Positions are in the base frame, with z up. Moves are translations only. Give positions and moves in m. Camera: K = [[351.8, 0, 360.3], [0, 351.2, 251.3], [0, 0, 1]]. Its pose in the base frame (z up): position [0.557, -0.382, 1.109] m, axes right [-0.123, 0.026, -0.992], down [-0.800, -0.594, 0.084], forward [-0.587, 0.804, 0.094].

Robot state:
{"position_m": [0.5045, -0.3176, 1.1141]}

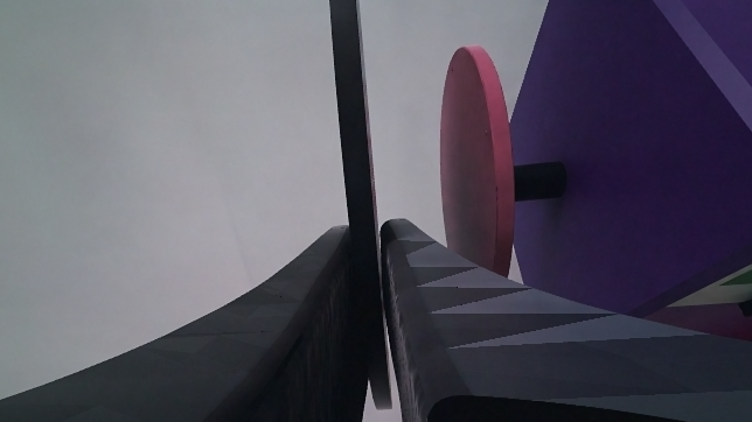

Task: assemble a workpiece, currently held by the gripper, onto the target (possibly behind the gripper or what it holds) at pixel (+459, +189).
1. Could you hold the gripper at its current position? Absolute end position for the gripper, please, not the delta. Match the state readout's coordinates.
[0.5045, -0.3176, 1.1141]
